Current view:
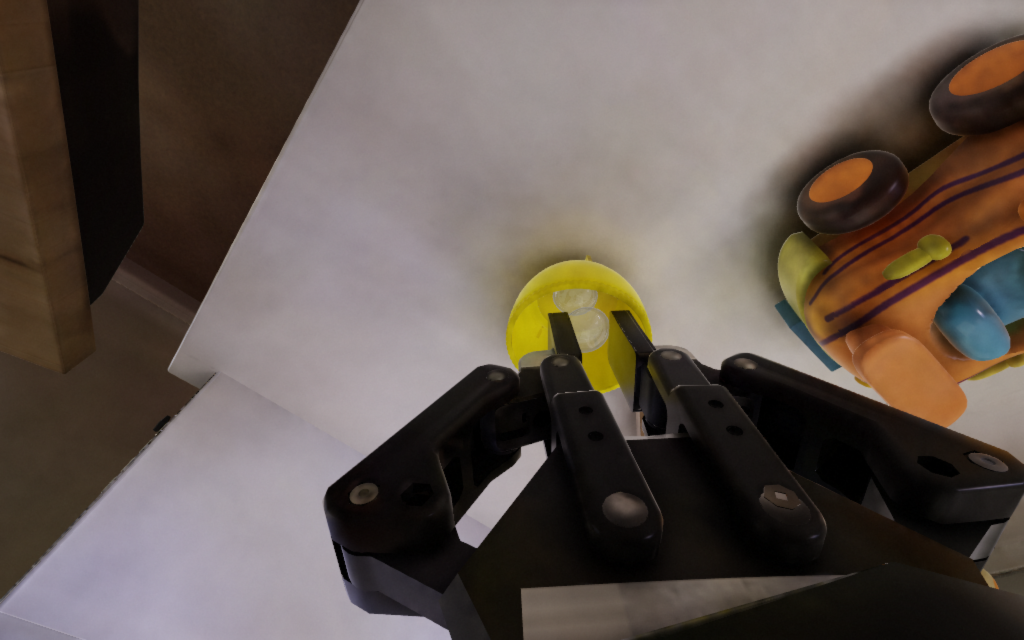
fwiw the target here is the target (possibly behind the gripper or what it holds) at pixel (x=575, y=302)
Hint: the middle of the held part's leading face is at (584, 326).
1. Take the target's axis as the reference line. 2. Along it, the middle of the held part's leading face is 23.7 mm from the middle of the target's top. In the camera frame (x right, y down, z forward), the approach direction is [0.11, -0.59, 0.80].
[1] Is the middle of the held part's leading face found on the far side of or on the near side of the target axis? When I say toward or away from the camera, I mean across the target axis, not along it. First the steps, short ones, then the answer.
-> Leading end at (584, 326), target at (575, 302)
Gap along the axis ≈ 23.7 mm
Pushed straight on, it lands at (583, 293)
Its miss has a component of 8.4 px to the near side
Scale that way ≈ 1.92 px/mm
Offset = 8.4 / 1.92 = 4.4 mm
Answer: near side
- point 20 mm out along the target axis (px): (575, 329)
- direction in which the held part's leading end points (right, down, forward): [-0.04, -0.56, 0.83]
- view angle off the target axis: 34°
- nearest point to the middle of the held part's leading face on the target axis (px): (575, 335)
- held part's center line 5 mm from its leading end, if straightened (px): (584, 334)
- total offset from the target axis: 5.7 mm
